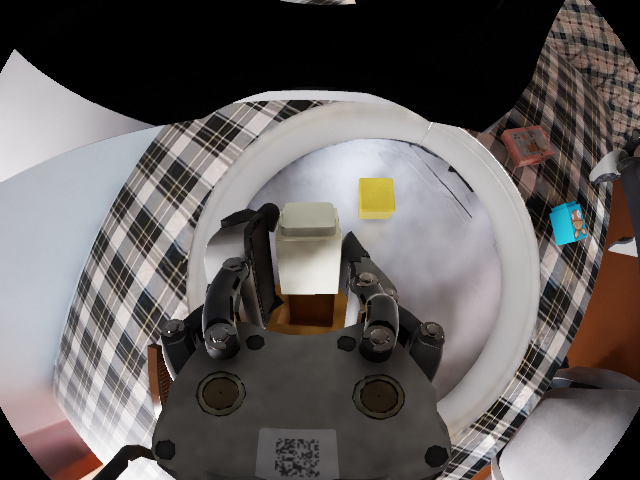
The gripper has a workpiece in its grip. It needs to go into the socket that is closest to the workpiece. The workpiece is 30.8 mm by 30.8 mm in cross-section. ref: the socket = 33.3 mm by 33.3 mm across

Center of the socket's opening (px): [307, 308]
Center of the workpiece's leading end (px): [309, 275]
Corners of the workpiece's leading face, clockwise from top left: [285, 258], [334, 258], [338, 294], [281, 294]
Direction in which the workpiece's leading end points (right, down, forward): [-0.01, 0.81, 0.58]
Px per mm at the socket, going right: 1.6
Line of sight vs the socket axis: 50 degrees

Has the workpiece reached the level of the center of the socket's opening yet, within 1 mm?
No
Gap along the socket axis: 26 mm
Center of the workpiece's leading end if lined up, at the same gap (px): [306, 274]
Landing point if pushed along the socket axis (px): [311, 308]

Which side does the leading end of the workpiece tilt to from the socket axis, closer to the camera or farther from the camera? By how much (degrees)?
Farther, 12 degrees

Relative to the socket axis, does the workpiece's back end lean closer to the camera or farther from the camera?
Closer

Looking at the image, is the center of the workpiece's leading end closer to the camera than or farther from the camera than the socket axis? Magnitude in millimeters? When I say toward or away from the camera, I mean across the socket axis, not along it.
Closer, 1 mm

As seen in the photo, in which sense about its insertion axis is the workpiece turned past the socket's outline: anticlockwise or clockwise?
anticlockwise

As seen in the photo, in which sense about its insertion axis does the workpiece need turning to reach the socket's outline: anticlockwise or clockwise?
clockwise

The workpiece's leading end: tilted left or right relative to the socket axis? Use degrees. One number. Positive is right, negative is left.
0
